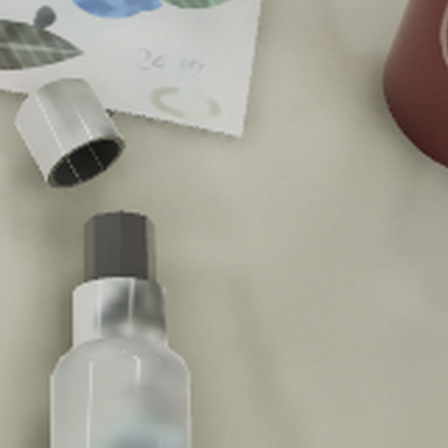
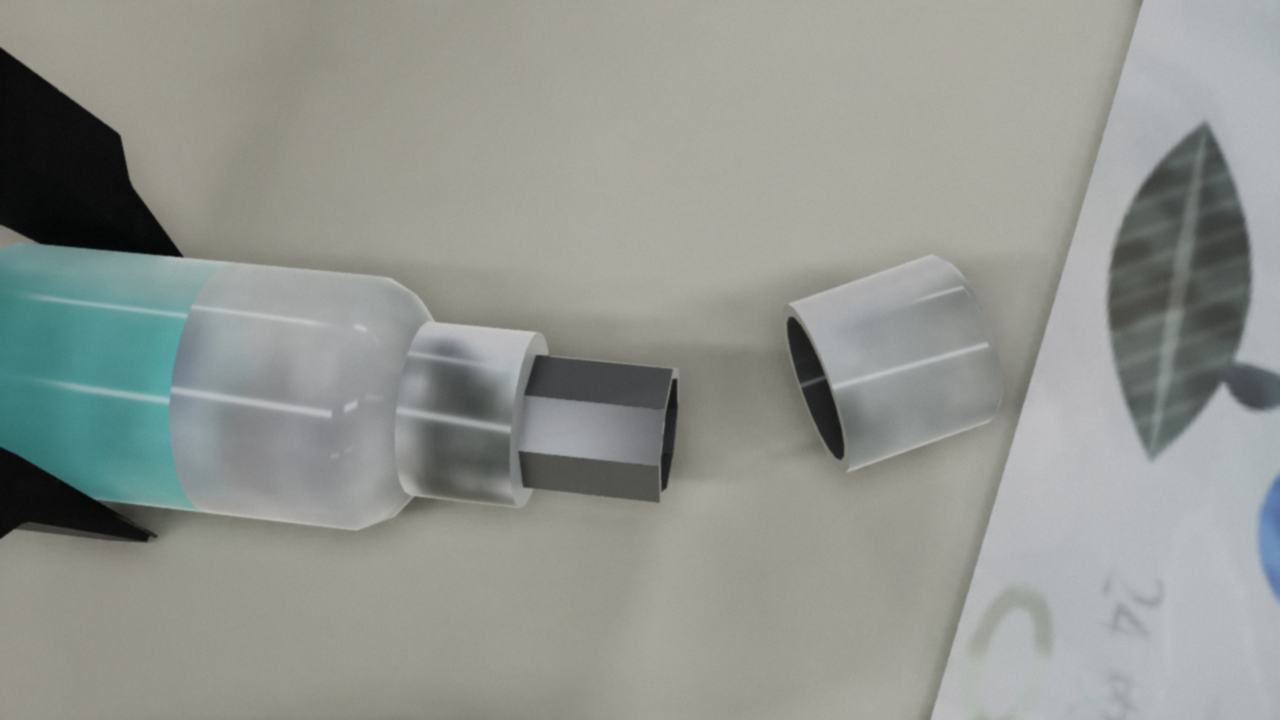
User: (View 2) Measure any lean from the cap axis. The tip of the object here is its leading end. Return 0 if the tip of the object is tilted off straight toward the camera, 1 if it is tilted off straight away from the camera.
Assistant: 0

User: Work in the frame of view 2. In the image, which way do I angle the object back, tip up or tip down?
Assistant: Tip up
